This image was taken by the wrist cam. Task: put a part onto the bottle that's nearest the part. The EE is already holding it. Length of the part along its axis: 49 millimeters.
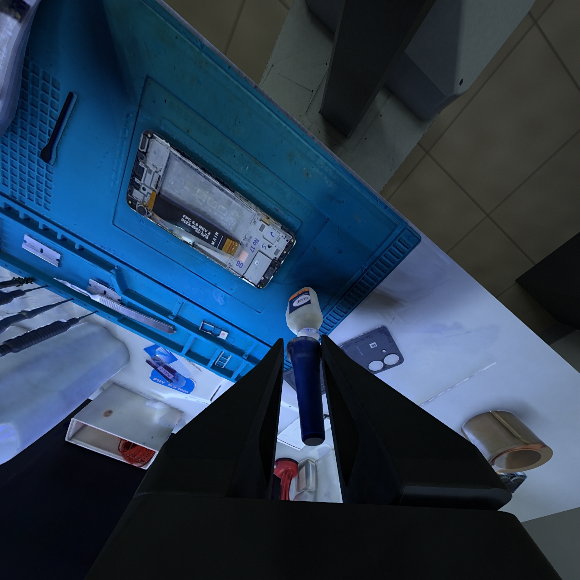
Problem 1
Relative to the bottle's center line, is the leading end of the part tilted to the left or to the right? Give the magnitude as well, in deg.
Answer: 3° left
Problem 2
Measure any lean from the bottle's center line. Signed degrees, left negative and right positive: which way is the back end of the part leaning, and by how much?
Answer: +3°
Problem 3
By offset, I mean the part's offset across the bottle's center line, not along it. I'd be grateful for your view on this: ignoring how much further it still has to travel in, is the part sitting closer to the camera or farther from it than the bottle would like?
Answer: closer
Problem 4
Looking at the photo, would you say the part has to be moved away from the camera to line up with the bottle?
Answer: Yes
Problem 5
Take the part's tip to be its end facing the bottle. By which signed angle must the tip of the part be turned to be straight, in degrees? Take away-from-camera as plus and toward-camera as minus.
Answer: +6°
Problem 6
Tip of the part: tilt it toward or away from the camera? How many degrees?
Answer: Away, 6°
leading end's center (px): [303, 347]
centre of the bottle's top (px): [308, 336]
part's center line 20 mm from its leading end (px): [306, 375]
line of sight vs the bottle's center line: 38°
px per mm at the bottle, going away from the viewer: 1.0
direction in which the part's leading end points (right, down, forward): [-0.02, -0.48, 0.88]
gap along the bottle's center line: 0.0239 m
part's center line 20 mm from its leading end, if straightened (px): [304, 373]
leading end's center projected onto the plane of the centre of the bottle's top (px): [302, 326]
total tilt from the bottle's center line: 7°
